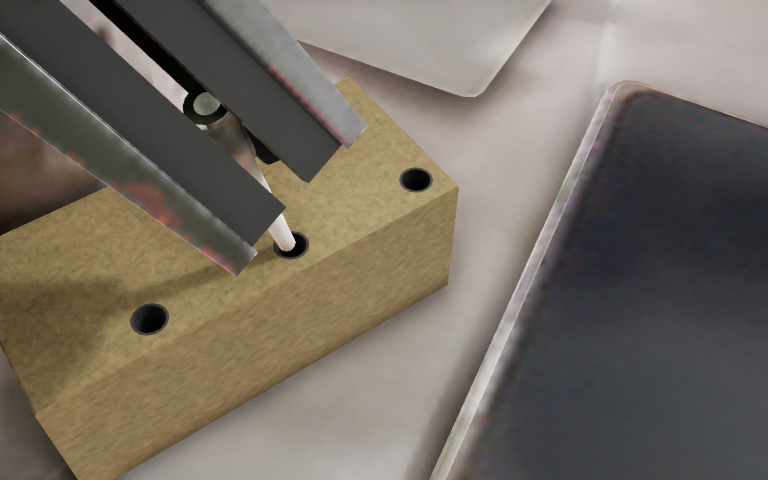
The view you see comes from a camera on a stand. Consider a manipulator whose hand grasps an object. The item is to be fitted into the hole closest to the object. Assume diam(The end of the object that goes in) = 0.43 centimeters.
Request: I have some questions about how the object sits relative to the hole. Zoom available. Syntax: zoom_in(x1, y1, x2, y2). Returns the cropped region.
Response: zoom_in(250, 200, 350, 300)
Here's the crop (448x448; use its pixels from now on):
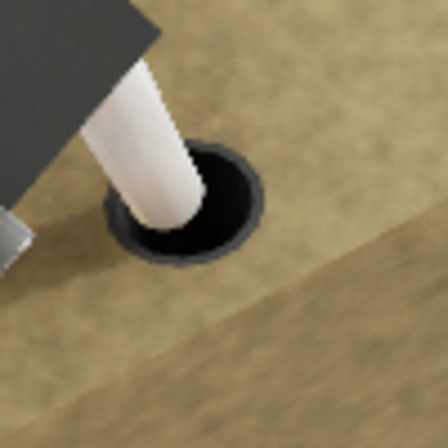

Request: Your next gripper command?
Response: Swing the object's top 11° right and 11° away from the camera, pivoting on its bottom. Move the object 0.7 mm right. Then guide it straight in.
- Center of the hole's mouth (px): [184, 202]
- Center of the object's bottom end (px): [167, 195]
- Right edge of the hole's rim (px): [253, 193]
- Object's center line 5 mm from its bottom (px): [137, 146]
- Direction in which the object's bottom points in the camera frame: [0.15, 0.41, 0.90]
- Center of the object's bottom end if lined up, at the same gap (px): [182, 184]
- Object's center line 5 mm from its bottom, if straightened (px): [157, 122]
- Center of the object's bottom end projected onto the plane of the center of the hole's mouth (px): [169, 213]
